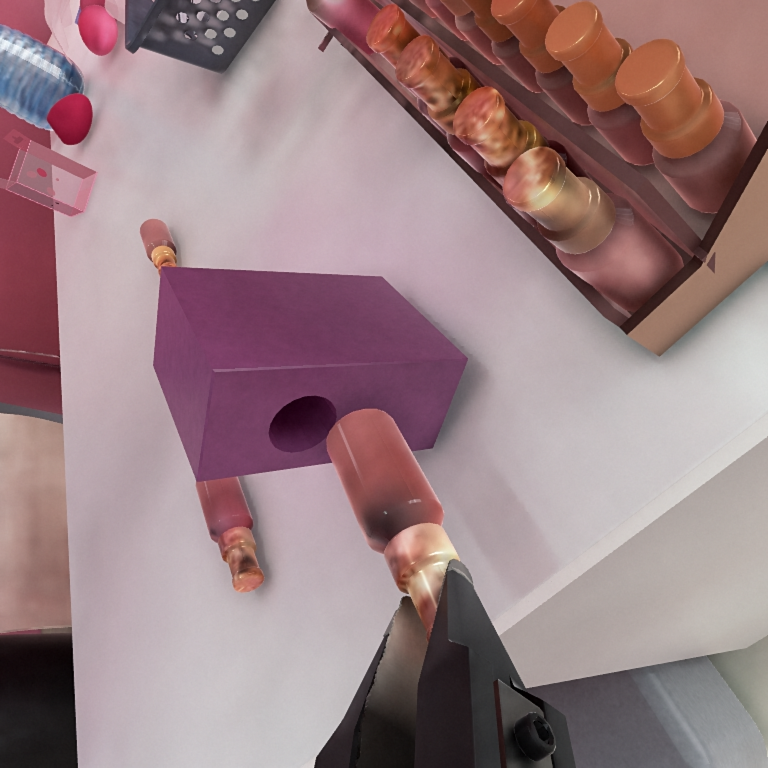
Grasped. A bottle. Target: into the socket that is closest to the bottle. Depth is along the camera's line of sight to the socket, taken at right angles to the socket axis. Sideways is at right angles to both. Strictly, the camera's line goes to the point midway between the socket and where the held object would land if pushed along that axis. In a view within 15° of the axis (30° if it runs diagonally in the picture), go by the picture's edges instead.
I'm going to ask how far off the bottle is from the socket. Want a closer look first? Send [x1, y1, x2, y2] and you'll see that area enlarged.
[160, 350, 520, 710]
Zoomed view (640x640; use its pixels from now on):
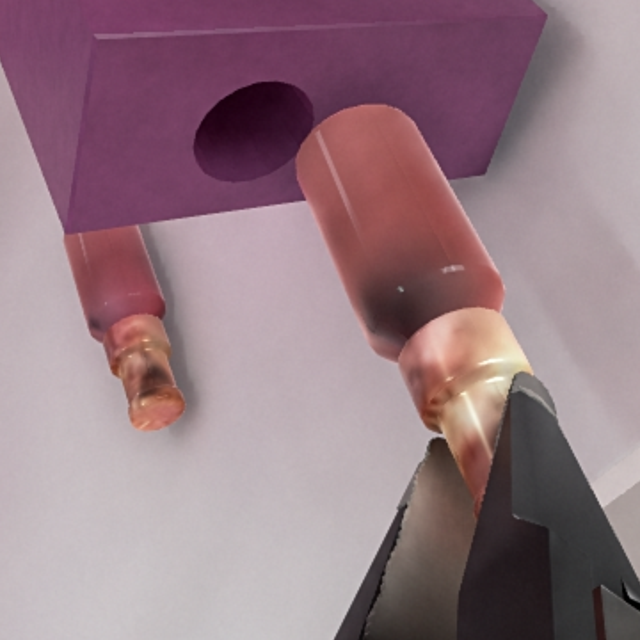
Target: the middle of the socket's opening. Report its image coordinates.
[255, 132]
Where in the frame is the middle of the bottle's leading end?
[353, 145]
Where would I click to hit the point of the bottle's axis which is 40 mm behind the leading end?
[463, 373]
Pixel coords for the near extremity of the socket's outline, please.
[227, 94]
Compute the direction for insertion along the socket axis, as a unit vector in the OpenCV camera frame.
[-0.47, -0.57, 0.68]
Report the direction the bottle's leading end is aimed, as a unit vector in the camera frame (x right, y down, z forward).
[-0.36, -0.63, 0.68]
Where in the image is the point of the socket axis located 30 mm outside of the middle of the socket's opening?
[337, 266]
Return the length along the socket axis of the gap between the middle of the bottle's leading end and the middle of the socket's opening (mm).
15.1 mm
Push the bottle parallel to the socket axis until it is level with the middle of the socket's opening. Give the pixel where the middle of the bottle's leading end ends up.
[311, 86]
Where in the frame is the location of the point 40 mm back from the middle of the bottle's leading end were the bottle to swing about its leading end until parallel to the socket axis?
[498, 350]
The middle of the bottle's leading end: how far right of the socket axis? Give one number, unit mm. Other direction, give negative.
11.3
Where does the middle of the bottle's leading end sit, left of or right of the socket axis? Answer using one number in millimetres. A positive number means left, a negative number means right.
-11.3
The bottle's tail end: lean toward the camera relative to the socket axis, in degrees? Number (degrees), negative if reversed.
-0.5
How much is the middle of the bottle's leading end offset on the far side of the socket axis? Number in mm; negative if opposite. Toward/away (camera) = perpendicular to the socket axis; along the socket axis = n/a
-1.9
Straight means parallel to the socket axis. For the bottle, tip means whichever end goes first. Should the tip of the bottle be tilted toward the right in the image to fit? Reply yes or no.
no
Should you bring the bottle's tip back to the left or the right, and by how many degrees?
The left, 7.2°
